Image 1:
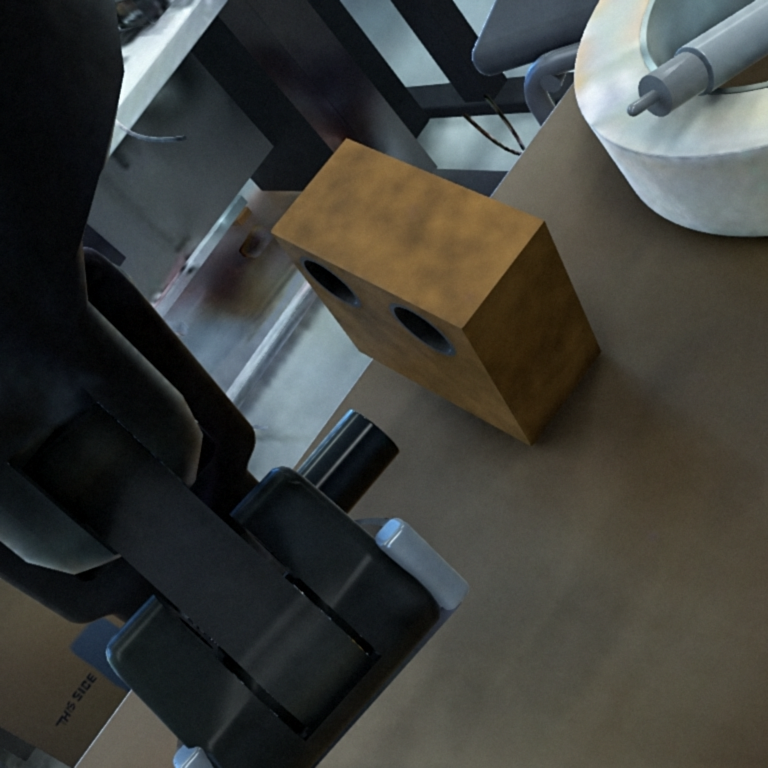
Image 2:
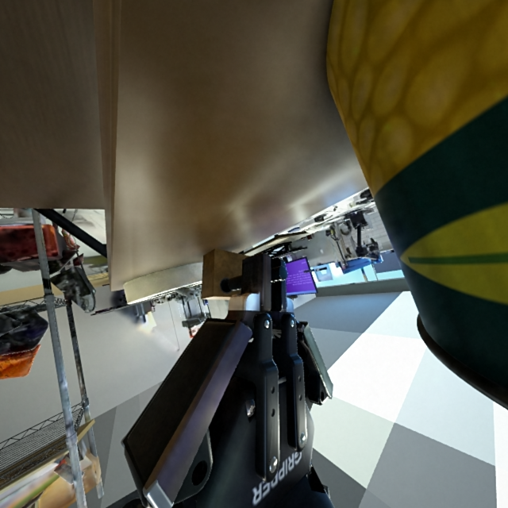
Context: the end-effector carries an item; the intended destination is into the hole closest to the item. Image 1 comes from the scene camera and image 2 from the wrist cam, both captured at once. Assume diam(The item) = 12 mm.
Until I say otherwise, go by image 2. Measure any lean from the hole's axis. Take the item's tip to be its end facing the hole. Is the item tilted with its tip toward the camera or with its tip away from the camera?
It's tilted 2.9° with its tip toward the camera.
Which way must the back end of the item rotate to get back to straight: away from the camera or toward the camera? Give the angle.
Toward the camera, 2.9°
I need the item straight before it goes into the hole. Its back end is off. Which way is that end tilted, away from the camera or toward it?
Away from the camera.
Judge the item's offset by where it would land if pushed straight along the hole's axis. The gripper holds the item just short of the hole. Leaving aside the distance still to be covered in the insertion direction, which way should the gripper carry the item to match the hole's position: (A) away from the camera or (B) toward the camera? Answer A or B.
A
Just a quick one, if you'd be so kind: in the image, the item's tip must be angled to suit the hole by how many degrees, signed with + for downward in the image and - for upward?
+1.6°
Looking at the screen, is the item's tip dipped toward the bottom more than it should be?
No
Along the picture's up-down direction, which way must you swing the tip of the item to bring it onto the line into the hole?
Downward
